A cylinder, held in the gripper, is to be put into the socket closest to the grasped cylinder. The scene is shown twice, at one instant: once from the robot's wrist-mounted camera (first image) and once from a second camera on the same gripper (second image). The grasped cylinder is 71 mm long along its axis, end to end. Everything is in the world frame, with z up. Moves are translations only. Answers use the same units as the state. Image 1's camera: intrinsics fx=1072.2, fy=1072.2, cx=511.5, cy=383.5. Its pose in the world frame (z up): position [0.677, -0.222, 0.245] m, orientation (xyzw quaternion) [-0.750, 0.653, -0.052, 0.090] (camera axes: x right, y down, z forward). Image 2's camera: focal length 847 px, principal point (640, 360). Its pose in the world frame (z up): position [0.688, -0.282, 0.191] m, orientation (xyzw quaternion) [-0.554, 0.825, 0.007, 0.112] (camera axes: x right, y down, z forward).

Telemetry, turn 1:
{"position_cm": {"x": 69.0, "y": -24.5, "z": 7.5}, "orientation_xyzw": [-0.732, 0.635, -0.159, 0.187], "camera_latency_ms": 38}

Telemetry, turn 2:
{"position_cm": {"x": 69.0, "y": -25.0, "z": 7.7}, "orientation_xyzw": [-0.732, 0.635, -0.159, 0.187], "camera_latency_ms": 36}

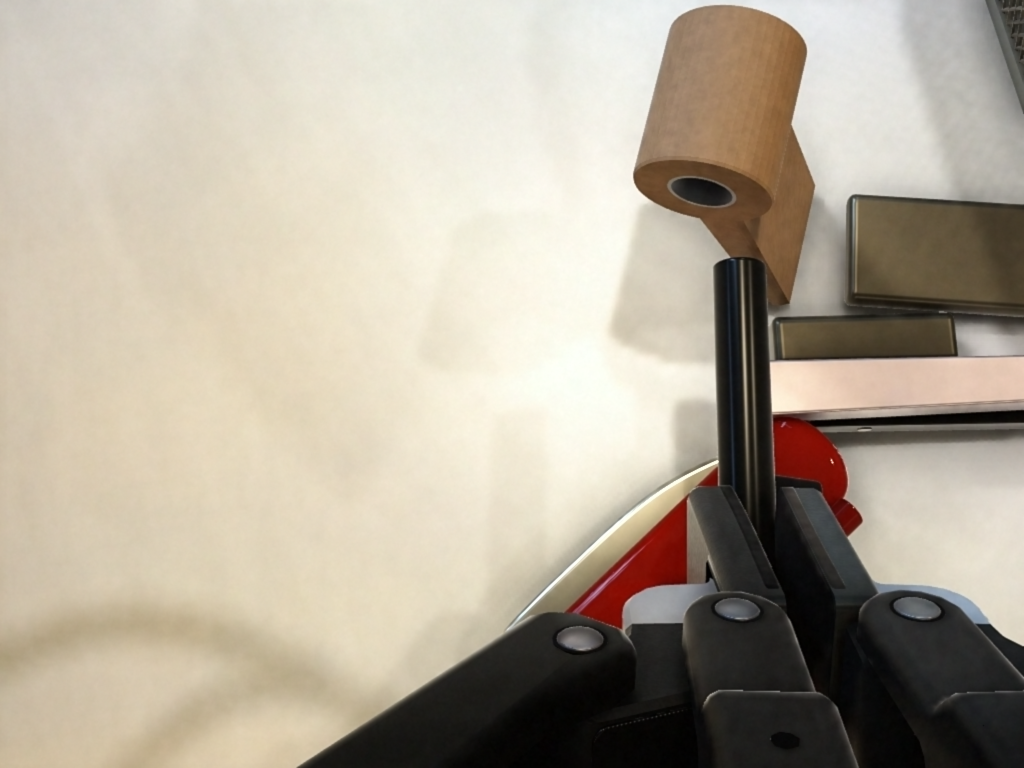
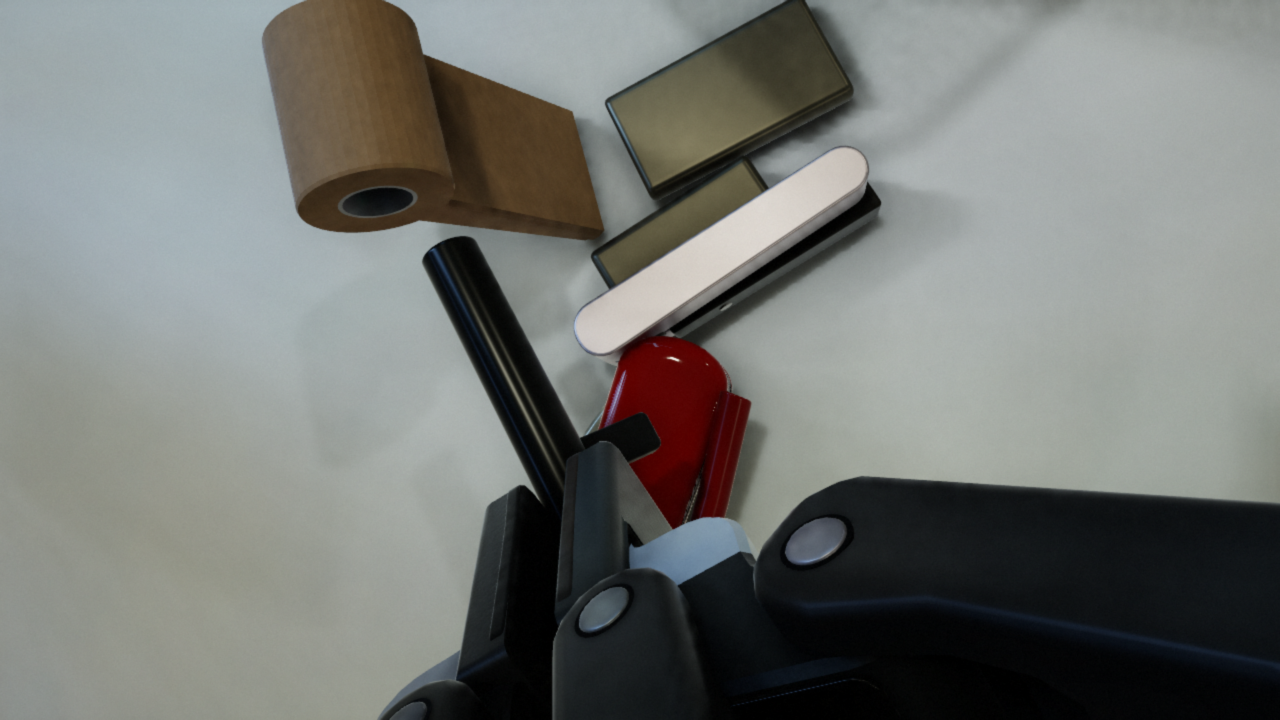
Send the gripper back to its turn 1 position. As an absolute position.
{"x": 69.0, "y": -24.5, "z": 7.5}
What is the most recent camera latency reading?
36 ms
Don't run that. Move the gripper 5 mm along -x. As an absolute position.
{"x": 68.5, "y": -25.0, "z": 7.7}
